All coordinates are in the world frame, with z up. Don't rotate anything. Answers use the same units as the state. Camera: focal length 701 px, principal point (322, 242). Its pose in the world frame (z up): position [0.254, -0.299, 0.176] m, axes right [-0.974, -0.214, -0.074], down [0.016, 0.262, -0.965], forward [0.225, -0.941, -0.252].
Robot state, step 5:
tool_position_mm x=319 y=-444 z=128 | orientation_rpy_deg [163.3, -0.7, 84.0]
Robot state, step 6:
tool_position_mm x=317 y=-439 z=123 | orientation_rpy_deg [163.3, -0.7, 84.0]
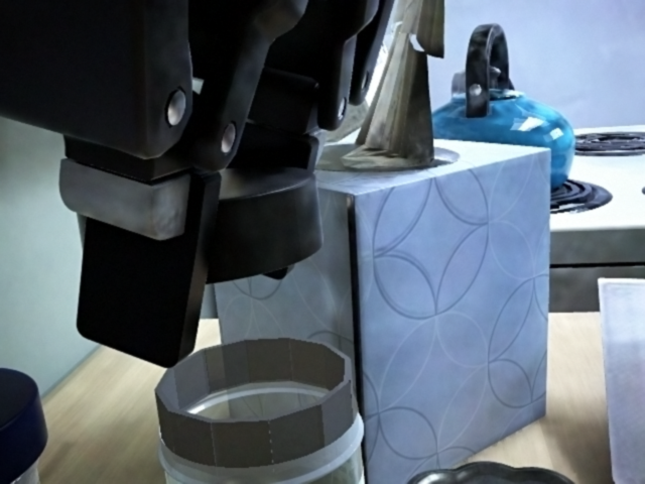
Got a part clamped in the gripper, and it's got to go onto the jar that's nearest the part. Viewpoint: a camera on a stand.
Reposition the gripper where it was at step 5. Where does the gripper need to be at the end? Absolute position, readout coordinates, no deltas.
x=319 y=-444 z=128
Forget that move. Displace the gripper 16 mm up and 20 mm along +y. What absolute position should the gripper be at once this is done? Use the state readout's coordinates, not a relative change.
x=317 y=-419 z=139
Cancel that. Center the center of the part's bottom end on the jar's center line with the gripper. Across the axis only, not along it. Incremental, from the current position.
x=-7 y=-2 z=0
